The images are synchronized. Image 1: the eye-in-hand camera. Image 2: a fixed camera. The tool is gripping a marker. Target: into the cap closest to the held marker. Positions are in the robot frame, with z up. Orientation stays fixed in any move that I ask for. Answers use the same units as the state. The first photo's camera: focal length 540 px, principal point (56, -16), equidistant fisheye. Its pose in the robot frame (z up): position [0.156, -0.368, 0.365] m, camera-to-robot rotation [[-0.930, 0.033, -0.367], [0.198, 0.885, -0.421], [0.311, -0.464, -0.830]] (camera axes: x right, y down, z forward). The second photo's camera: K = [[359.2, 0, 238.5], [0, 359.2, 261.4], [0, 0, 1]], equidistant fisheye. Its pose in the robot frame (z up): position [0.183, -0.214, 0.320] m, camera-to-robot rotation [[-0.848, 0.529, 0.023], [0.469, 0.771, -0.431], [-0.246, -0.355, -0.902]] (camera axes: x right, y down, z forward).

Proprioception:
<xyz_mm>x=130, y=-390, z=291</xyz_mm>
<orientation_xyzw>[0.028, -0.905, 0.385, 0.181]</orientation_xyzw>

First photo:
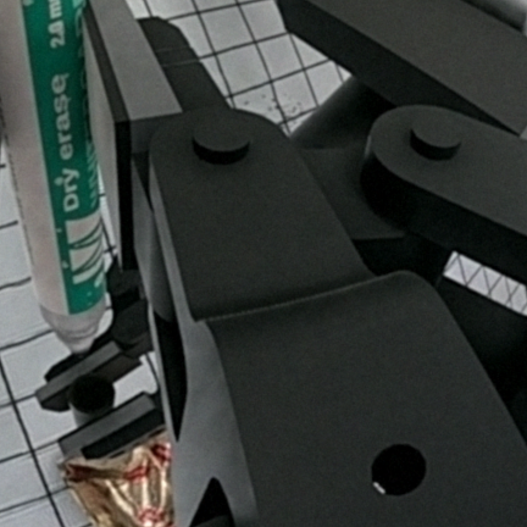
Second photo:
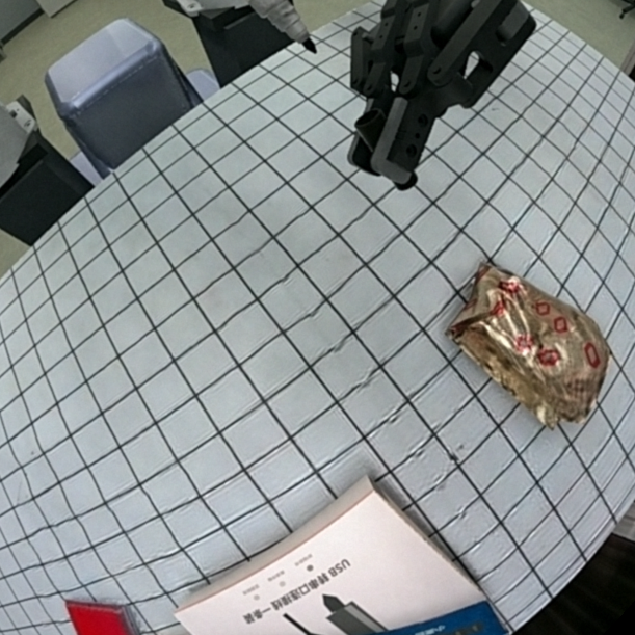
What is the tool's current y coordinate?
-390
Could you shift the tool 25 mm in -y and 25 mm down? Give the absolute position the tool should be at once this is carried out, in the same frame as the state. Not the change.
x=130, y=-415, z=266
